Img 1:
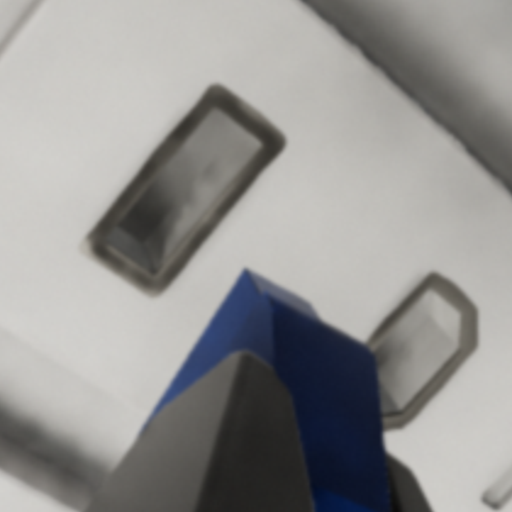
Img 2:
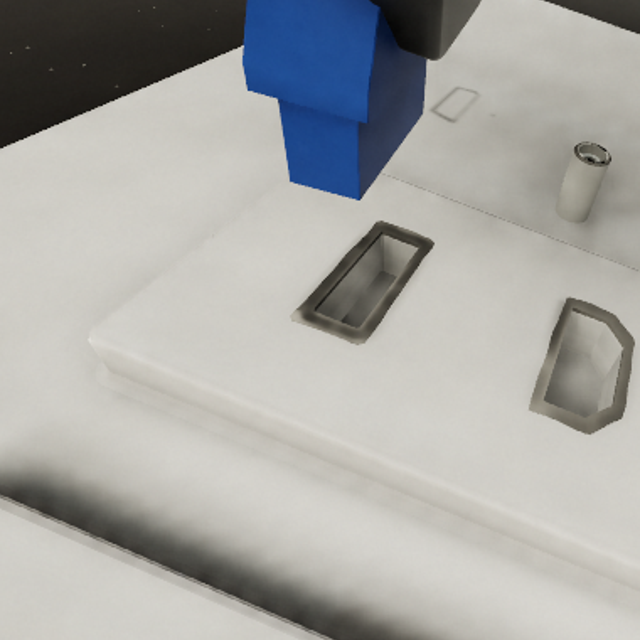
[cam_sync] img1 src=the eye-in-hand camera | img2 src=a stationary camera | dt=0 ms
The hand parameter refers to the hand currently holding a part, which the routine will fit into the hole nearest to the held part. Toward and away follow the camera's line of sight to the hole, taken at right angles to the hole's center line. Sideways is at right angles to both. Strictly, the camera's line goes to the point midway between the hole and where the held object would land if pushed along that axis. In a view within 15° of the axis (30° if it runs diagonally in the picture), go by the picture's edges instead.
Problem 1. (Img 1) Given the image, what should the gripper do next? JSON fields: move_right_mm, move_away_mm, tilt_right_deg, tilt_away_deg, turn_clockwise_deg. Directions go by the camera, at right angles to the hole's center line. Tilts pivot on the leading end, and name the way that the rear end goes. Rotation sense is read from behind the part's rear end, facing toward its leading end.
{"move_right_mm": 4.1, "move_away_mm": -5.3, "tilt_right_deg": 0, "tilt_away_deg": 1, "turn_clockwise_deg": 8}
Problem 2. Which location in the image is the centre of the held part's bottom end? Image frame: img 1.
x=220, y=371
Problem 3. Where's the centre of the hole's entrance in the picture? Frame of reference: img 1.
x=183, y=193
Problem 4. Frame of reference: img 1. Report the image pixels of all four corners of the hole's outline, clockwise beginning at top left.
x=214, y=105, x=265, y=145, x=155, y=277, x=103, y=241
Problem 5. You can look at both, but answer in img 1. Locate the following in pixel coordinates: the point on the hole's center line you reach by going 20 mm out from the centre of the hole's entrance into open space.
x=218, y=259
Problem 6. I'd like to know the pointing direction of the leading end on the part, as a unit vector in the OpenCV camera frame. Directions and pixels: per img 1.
[-0.24, -0.50, 0.84]
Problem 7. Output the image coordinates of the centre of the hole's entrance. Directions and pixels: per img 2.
x=371, y=275
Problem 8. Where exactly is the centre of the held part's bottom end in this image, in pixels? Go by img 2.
x=365, y=142
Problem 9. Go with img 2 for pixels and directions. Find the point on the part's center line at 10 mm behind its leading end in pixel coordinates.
x=363, y=54
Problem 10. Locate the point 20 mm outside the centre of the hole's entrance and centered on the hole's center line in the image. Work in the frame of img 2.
x=371, y=175
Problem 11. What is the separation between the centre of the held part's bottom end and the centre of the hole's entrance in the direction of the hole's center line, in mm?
29.8
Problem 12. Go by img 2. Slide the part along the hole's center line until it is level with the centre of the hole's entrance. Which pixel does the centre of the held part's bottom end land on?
x=367, y=309
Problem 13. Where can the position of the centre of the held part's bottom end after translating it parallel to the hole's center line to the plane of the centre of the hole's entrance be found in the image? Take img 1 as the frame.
x=169, y=249
